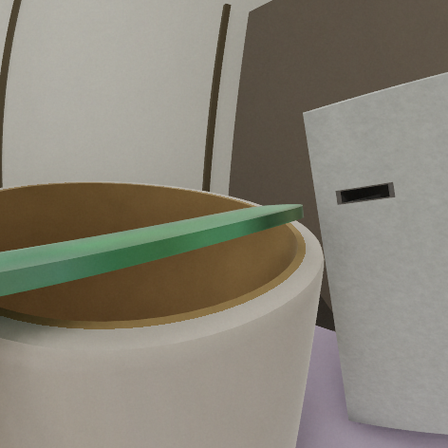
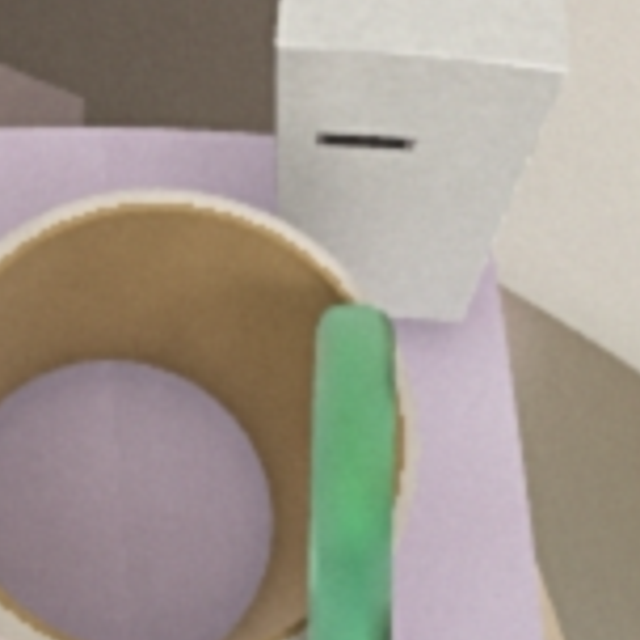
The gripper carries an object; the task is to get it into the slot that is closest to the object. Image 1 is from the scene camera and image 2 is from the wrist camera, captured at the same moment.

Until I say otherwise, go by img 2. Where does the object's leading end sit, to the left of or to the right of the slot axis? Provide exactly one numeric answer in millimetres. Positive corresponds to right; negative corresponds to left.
-0.4

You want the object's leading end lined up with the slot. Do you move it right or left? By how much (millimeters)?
right, 0.4 mm

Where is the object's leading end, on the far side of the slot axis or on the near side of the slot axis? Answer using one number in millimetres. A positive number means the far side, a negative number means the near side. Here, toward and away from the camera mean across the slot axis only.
-0.1

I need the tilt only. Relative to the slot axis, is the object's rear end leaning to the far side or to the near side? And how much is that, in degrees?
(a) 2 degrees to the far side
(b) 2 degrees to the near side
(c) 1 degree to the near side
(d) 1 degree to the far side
a

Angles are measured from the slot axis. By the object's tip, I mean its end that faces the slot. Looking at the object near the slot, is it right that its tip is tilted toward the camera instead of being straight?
Yes

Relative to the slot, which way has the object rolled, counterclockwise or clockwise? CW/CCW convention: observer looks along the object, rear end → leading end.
clockwise

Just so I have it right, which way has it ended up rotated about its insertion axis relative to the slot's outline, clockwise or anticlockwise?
Clockwise

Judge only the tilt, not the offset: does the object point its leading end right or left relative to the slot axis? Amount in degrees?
0 degrees
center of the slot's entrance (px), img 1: [364, 193]
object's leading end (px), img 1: [285, 209]
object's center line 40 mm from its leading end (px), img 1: [71, 257]
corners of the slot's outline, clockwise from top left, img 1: [340, 191], [387, 184], [389, 196], [342, 203]
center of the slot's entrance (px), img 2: [365, 141]
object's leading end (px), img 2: [356, 306]
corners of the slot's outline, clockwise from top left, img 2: [325, 134], [406, 139], [404, 149], [324, 144]
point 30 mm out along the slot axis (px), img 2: [359, 284]
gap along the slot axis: 34.3 mm
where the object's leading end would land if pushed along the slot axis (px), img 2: [362, 141]
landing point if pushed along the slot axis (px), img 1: [362, 193]

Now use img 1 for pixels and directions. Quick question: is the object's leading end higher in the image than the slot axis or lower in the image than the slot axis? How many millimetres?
higher, 0.1 mm
